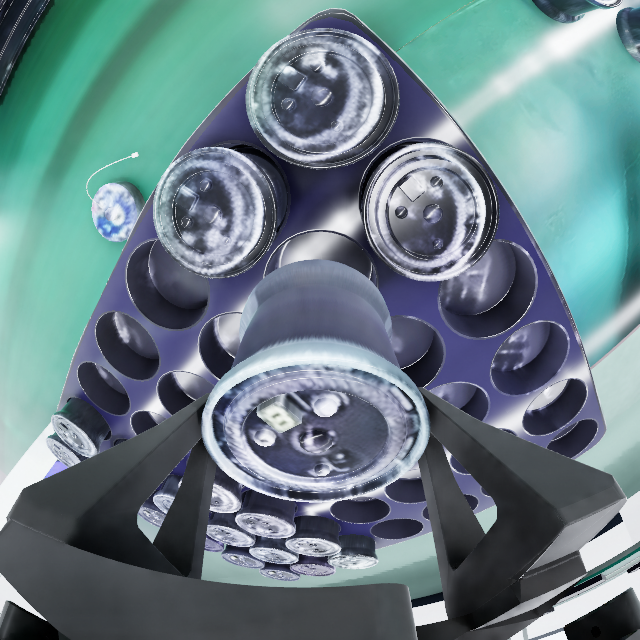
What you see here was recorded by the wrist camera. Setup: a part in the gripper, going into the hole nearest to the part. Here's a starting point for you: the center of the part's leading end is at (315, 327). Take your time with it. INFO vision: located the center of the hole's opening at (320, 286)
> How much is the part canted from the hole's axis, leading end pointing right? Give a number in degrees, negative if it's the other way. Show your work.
Leading end at (315, 327)
50 mm back along its center line: (315, 400)
If it were straight, that would be at (302, 399)
The difference has a component of 13.1 px right
At about 2.8 px/mm, that's 13.1 / 2.8 = 4.7 mm
Its back end leans asin(4.7 / 50) = 5° that way, so its leading end points left
Answer: -5
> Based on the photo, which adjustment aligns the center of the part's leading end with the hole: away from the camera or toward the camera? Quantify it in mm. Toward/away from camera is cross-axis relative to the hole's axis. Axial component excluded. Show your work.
Leading end at (315, 327), hole at (320, 286)
Gap along the axis ≈ 58.9 mm
Pushed straight in, it lands at (324, 280)
Its miss has a component of 6.6 px toward the camera
Scale that way ≈ 1.42 px/mm
Offset = 6.6 / 1.42 = 4.6 mm
Answer: 4.6 mm away
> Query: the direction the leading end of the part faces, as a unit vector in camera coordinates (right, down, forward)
[-0.01, -0.50, 0.86]
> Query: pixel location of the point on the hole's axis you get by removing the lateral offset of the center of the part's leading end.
(310, 334)
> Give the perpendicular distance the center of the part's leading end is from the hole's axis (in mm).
5.0
